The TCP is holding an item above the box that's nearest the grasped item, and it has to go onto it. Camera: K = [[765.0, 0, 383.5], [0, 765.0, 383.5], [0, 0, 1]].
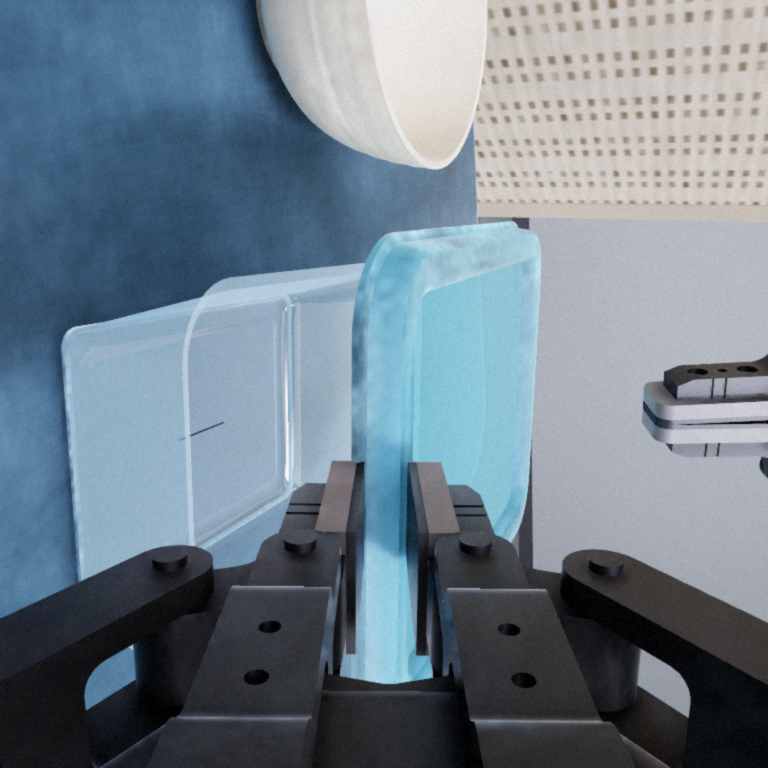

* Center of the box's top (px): (334, 450)
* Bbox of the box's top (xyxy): [174, 255, 423, 759]
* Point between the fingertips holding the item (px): (386, 519)
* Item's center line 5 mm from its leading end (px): (472, 429)
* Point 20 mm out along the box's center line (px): (395, 459)
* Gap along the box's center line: 35.6 mm
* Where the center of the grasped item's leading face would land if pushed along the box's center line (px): (346, 413)
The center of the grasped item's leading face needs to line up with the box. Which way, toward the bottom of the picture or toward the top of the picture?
Down
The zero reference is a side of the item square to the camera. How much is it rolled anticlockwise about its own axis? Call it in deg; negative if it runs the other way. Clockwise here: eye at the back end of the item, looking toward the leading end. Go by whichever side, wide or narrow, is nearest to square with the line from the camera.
17
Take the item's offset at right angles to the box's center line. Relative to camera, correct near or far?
Near
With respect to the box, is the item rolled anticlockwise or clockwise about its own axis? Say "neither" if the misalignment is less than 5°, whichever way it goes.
neither
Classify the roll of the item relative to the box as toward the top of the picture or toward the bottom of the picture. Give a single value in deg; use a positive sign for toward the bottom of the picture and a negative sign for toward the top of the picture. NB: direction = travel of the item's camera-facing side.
1
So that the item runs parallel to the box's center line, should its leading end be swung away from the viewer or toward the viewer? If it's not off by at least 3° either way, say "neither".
neither
